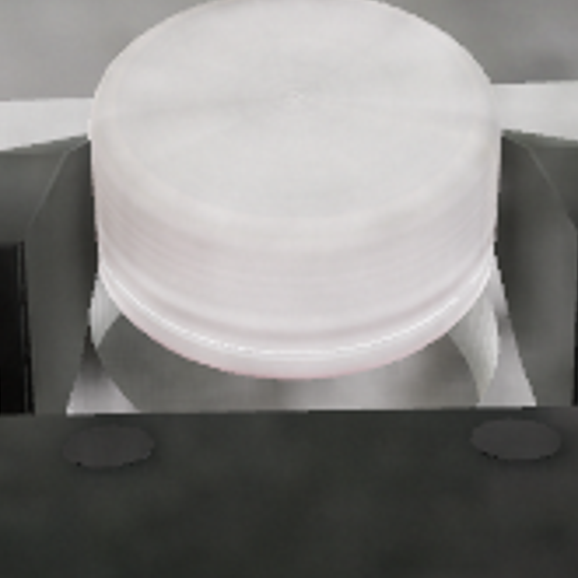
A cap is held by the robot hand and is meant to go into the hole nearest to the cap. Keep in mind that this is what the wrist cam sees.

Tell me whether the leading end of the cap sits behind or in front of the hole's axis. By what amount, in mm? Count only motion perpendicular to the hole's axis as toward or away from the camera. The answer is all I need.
5.8 mm behind

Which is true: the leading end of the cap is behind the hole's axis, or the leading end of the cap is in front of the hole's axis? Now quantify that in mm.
5.8 mm behind

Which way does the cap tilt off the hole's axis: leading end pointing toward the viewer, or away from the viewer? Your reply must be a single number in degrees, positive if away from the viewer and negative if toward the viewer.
4

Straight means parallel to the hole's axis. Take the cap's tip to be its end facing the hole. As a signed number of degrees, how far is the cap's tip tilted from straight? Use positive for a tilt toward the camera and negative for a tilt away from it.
-4°
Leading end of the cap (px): [294, 231]
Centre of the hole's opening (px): [295, 314]
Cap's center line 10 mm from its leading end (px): [295, 161]
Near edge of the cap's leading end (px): [276, 383]
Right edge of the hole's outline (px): [498, 340]
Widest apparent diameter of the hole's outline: 410 px
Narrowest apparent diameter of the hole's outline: 280 px
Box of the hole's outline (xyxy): [91, 188, 497, 470]
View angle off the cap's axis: 47°
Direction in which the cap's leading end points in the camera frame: [0.00, 0.78, 0.62]
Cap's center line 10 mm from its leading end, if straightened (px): [304, 157]
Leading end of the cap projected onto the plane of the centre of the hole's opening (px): [289, 277]
